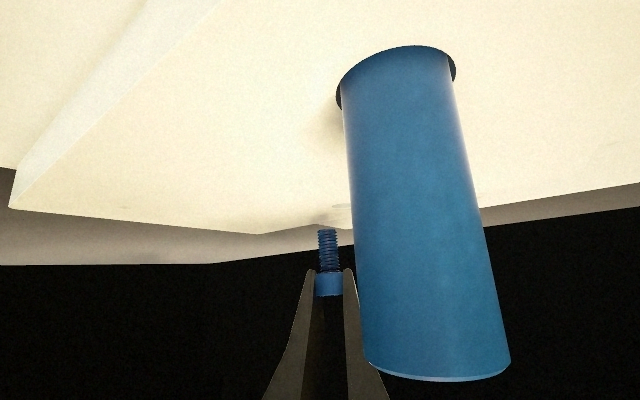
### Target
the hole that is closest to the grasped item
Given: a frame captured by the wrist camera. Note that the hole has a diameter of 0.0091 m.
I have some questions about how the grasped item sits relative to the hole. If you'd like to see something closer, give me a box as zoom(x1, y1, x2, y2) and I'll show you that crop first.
zoom(250, 180, 390, 320)
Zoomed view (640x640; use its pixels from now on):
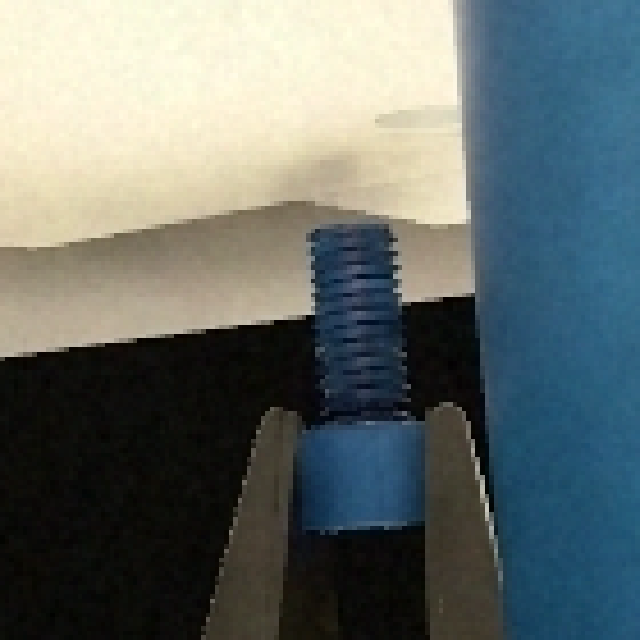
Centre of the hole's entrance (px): [426, 120]
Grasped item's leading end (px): [352, 233]
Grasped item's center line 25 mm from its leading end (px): [374, 525]
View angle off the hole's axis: 76.7 degrees
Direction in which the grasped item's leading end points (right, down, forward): [-0.07, -0.94, 0.32]
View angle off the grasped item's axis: 77.6 degrees
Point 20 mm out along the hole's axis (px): [445, 350]
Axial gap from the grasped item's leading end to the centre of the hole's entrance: 9 mm
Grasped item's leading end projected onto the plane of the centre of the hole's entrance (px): [345, 137]

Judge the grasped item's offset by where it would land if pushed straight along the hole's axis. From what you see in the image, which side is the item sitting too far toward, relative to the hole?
The left

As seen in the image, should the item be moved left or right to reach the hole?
Right
